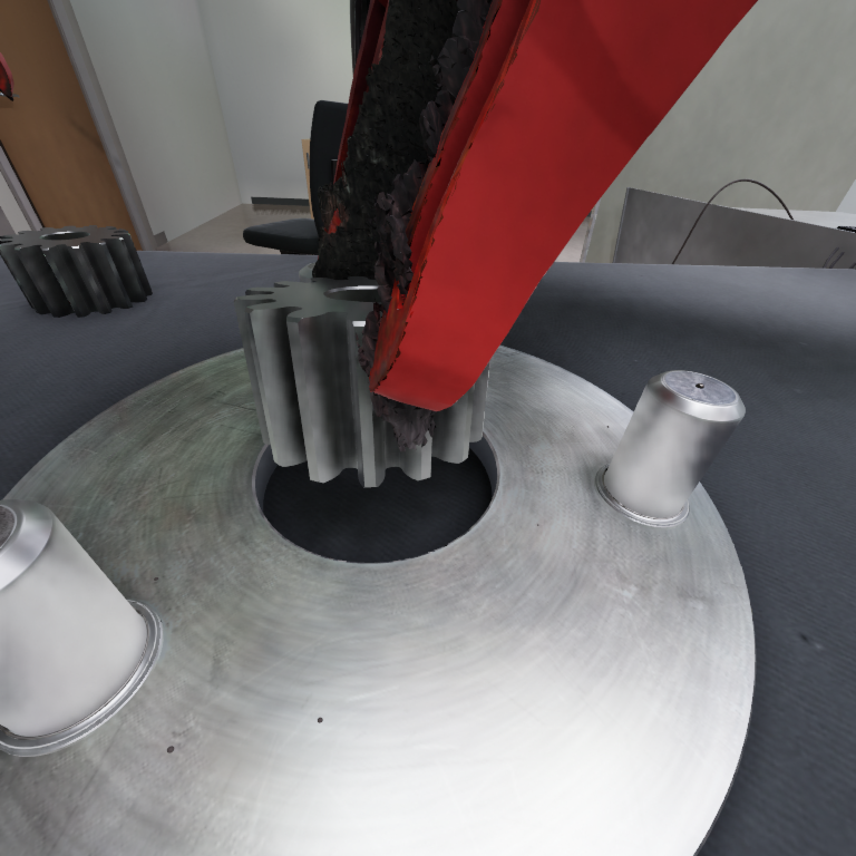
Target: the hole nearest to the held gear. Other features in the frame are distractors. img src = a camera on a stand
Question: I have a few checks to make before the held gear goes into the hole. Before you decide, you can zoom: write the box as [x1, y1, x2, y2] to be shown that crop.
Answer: [160, 240, 610, 690]
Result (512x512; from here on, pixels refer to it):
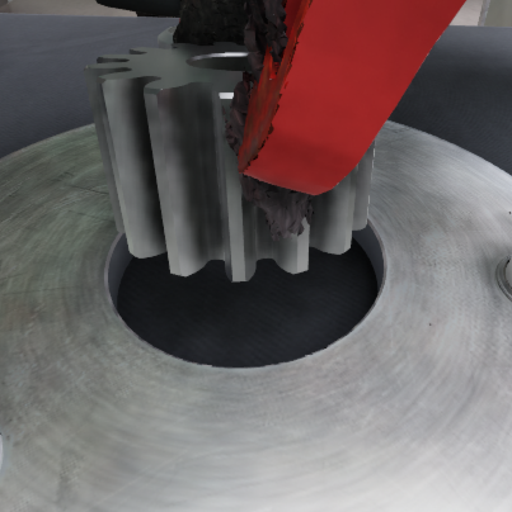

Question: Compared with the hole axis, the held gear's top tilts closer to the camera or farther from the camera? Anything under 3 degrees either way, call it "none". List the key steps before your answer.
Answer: If it were straight, the held gear would be seen about 53° from end-on
It's seen about 62° from end-on
Its top leans 62 - 53 = 9° farther from the camera, so its bottom points closer to the camera
Final answer: farther

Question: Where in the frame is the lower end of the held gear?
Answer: [246, 209]

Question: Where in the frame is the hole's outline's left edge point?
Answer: [109, 254]

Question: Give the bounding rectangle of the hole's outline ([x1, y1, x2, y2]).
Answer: [108, 176, 382, 364]

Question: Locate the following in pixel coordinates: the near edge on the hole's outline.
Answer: [255, 365]

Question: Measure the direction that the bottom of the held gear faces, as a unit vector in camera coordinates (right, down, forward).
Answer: [-0.03, 0.88, 0.48]

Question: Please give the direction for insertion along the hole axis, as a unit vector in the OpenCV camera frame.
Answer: [-0.05, 0.79, 0.61]

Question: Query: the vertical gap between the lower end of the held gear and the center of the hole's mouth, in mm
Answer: 9.2

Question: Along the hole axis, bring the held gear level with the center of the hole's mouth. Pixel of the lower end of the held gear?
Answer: [248, 248]
